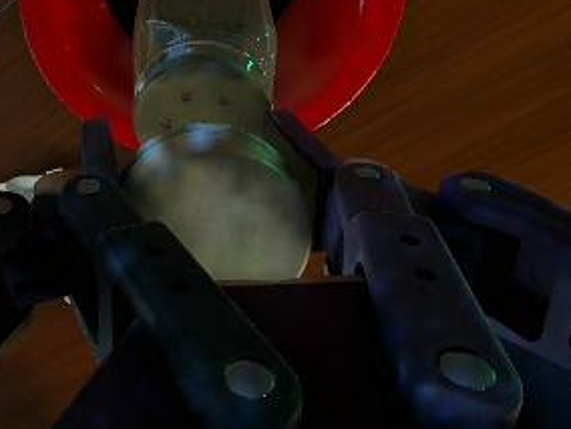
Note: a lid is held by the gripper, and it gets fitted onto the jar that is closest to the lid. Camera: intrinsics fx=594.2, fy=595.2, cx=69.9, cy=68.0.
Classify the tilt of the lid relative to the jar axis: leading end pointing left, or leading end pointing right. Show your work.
Leading end at [206, 211]
10 mm back along its center line: [216, 235]
If it were straight, that would be at [208, 241]
The difference has a component of 8.2 px right
At about 4.51 px/mm, that's 8.2 / 4.51 = 1.8 mm
Its tail end leans asin(1.8 / 10) = 10° that way, so its leading end points left
Answer: Left
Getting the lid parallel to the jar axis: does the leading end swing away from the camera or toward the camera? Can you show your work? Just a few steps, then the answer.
Leading end at [206, 211]
10 mm back along its center line: [216, 235]
If it were straight, that would be at [208, 241]
The difference has a component of 5.0 px toward the camera
At about 3.28 px/mm, that's 5.0 / 3.28 = 1.5 mm
Its tail end leans asin(1.5 / 10) = 9° that way, so its leading end points away from the camera
Answer: Toward
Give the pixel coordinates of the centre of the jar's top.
[202, 126]
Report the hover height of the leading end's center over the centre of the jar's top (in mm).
36.0 mm
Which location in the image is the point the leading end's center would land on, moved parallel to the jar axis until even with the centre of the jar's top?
[201, 126]
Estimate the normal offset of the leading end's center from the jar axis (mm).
0.3 mm
